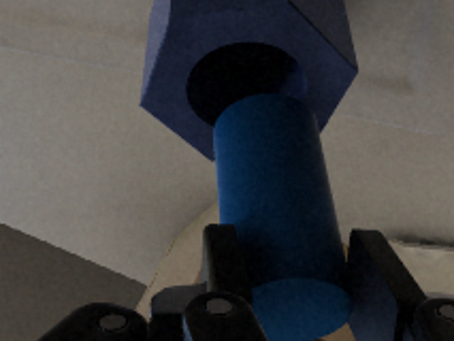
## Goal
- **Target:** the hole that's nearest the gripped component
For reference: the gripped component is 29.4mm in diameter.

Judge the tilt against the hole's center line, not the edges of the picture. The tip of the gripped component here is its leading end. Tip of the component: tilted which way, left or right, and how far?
3° to the left
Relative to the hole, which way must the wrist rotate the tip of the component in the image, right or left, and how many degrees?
Right, 3 degrees
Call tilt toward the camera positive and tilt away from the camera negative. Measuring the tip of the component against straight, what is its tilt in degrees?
+2°
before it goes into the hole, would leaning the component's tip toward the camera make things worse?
yes
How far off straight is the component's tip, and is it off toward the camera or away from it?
2°, toward the camera
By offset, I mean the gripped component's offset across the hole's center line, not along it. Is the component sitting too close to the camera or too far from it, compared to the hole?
Too far
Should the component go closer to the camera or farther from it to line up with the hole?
Closer
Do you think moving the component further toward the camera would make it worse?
No
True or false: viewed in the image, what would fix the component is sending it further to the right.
False
